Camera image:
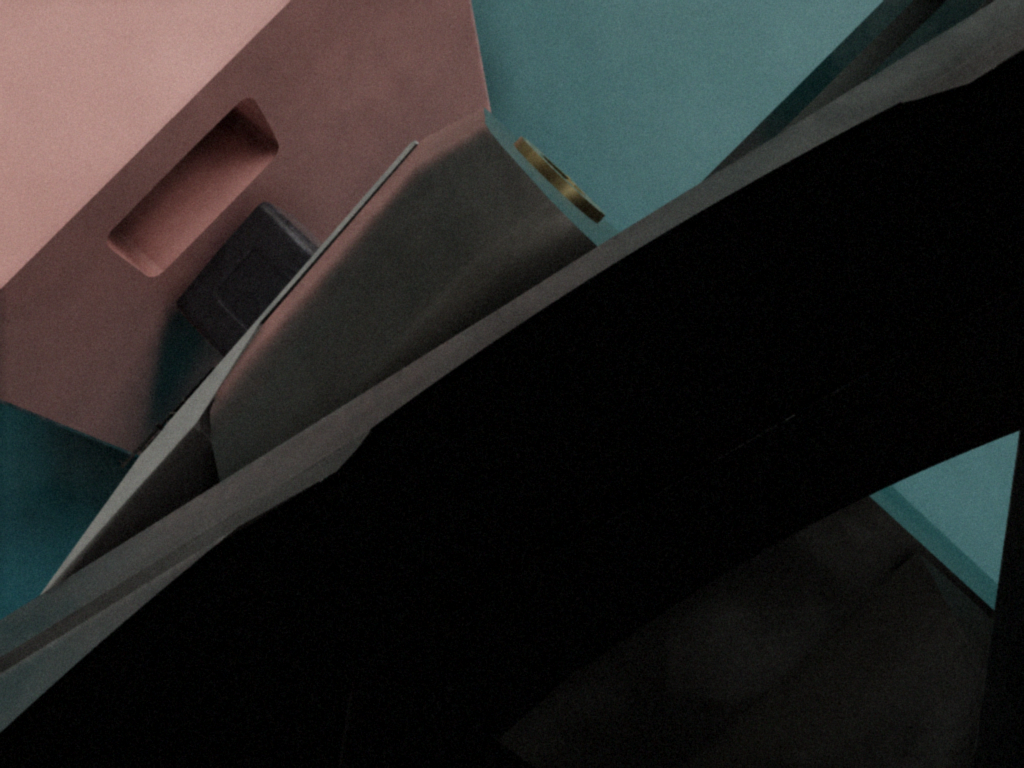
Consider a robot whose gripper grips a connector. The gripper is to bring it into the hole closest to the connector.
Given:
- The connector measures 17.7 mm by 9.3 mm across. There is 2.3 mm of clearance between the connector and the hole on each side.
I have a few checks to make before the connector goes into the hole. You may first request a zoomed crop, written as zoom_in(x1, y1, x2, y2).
zoom_in(0, 30, 490, 520)
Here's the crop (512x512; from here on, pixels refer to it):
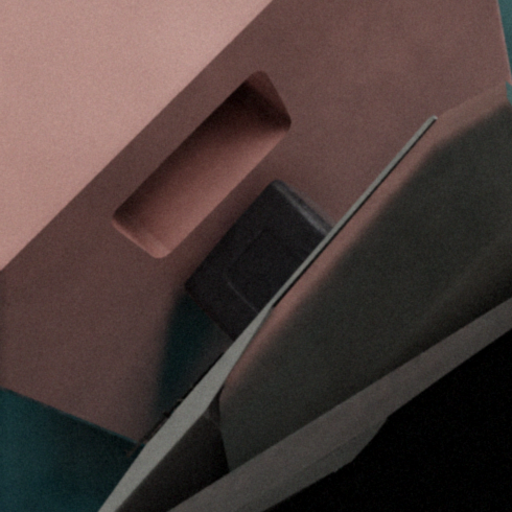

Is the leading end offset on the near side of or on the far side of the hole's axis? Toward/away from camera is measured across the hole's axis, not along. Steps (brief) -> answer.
Leading end at (243, 237), hole at (207, 168)
Gap along the axis ≈ 1.4 mm
Pushed straight in, it lands at (235, 229)
Its miss has a component of 61.9 px to the far side
Scale that way ≈ 4.45 px/mm
Offset = 61.9 / 4.45 = 13.9 mm
=> Far side

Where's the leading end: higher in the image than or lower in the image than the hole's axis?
Lower

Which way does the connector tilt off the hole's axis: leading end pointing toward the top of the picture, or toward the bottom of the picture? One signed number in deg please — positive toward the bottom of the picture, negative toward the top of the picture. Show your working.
Leading end at (243, 237)
10 mm back along its center line: (299, 293)
If it were straight, that would be at (302, 289)
The difference has a component of 5.1 px toward the bottom of the picture
At about 8.56 px/mm, that's 5.1 / 8.56 = 0.6 mm
Its back end leans asin(0.6 / 10) = 3° that way, so its leading end points toward the top of the picture
=> -3

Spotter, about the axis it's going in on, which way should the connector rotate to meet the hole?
Clockwise

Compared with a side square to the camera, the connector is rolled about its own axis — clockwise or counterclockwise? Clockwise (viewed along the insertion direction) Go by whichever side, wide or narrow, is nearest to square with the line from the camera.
Counterclockwise
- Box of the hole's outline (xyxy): [105, 64, 297, 264]
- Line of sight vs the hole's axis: 60 degrees
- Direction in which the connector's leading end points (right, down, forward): [-0.70, -0.68, 0.21]
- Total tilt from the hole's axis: 3 degrees
